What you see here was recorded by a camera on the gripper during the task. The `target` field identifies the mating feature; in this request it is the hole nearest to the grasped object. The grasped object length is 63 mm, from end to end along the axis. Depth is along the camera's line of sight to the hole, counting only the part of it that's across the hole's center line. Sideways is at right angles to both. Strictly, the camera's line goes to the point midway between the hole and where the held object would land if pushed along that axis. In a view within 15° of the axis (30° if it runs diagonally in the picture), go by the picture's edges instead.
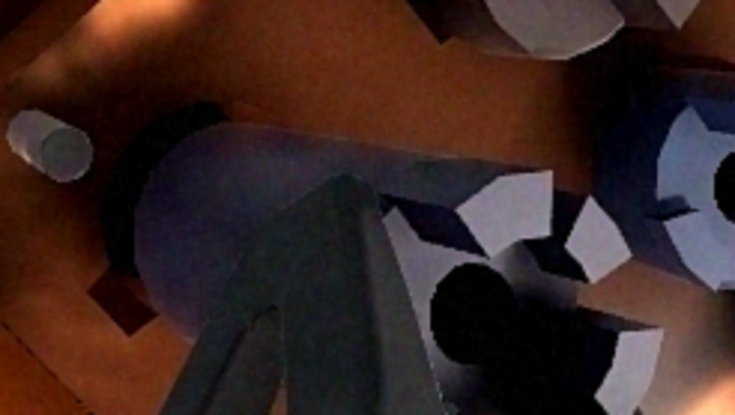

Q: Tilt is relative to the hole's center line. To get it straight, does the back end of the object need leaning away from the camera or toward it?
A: Toward the camera
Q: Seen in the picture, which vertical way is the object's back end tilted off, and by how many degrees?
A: Up, 5°
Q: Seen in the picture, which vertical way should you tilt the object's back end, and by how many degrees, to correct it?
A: Down, 5°
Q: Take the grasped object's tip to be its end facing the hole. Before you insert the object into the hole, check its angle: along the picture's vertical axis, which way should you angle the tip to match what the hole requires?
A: Up
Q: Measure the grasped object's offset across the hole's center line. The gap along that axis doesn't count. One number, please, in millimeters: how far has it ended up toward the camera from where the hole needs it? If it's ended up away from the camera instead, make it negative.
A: -2 mm
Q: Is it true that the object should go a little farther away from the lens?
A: No
